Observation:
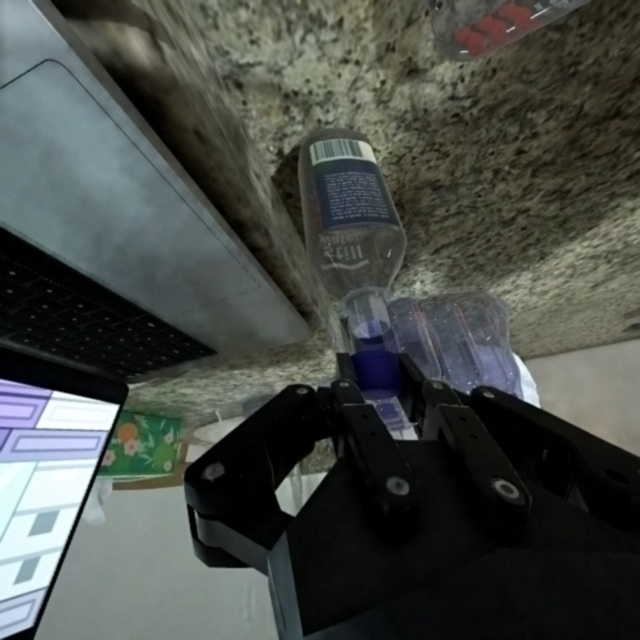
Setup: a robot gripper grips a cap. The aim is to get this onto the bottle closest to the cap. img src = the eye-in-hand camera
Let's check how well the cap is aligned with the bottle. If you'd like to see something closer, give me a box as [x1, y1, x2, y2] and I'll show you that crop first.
[300, 290, 430, 420]
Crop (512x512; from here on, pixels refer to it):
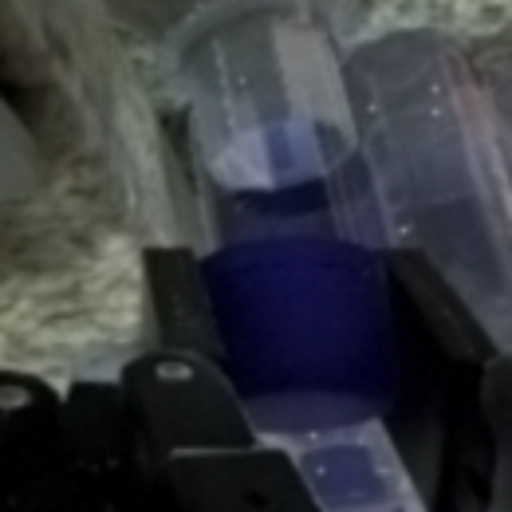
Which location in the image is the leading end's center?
(283, 275)
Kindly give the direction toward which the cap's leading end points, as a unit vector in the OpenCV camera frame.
[0.00, -0.86, 0.50]
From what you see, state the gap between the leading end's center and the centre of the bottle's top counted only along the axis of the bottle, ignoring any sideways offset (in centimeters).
1.70
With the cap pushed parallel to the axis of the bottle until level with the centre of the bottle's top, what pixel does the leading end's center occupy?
(261, 174)
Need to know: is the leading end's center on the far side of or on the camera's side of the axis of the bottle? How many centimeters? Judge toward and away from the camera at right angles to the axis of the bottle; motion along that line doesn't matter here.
0.50 cm to the far side
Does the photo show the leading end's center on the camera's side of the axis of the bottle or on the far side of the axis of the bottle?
far side
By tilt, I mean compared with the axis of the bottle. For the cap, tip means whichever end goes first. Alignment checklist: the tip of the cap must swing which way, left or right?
left
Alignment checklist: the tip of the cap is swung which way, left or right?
right
